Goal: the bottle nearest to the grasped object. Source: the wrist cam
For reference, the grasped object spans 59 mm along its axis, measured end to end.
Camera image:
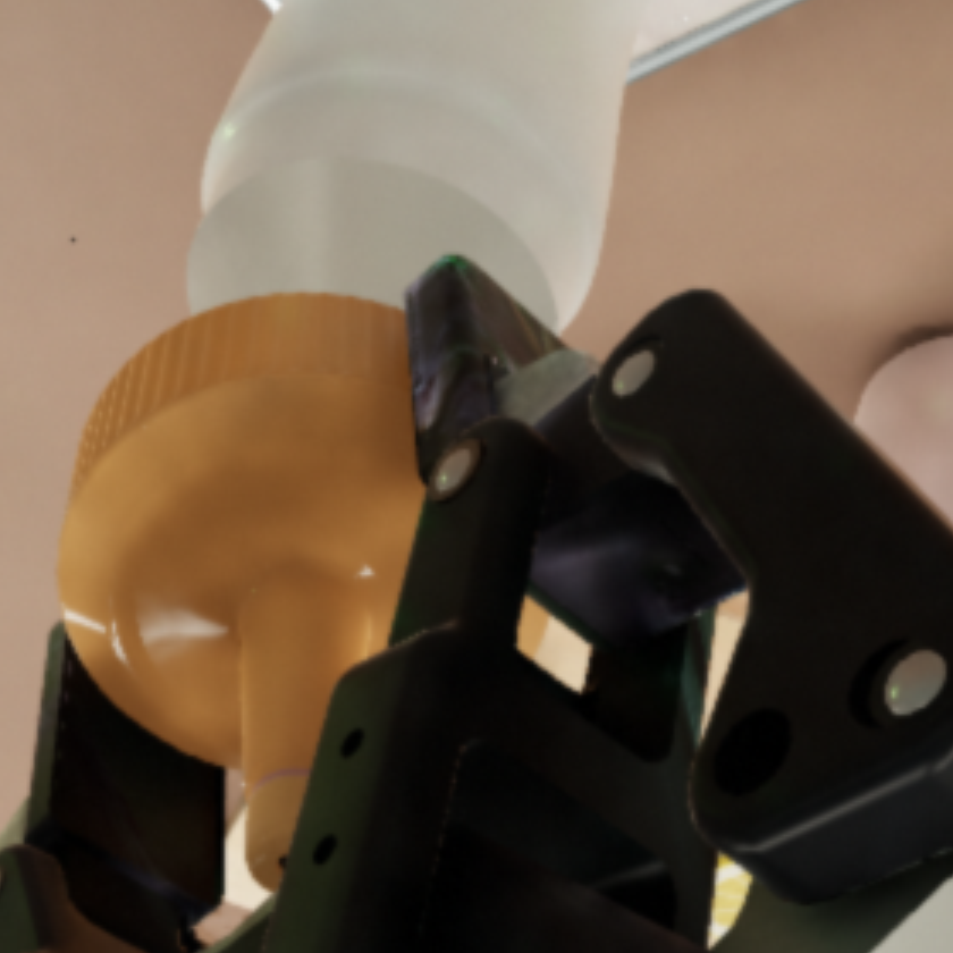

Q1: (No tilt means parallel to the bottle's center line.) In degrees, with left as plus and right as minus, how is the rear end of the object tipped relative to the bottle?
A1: -8°
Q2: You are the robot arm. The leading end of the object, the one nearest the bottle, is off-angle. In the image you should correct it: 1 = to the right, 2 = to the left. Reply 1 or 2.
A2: 1
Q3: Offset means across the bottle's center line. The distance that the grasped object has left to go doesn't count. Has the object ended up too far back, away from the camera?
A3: Yes
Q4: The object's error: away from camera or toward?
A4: Away from the camera.
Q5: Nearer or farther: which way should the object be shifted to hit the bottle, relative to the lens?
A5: Nearer
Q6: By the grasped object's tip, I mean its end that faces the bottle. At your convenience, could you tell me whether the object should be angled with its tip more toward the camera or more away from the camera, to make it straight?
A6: Toward
